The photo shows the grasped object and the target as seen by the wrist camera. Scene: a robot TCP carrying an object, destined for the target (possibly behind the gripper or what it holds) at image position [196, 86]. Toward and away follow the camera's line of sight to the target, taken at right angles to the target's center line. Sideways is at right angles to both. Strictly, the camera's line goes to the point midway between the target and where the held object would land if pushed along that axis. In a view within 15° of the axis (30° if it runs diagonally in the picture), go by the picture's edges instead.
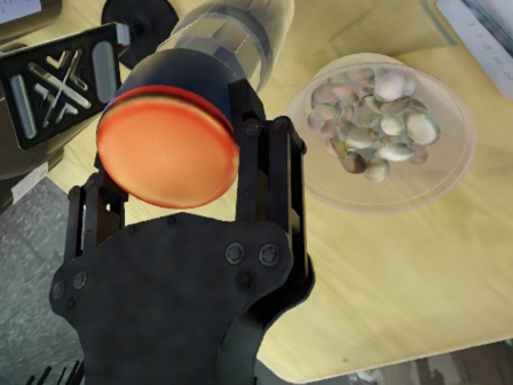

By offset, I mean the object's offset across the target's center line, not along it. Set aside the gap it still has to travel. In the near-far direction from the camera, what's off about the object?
It's too far from the camera.
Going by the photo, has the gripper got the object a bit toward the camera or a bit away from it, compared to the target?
A bit away from the camera, 6.8 mm.
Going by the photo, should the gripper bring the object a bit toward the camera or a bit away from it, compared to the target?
A bit toward the camera, 6.8 mm.
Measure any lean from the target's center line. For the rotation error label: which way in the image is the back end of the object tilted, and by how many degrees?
Right, 8°
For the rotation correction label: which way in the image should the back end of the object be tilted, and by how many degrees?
Left, 8°
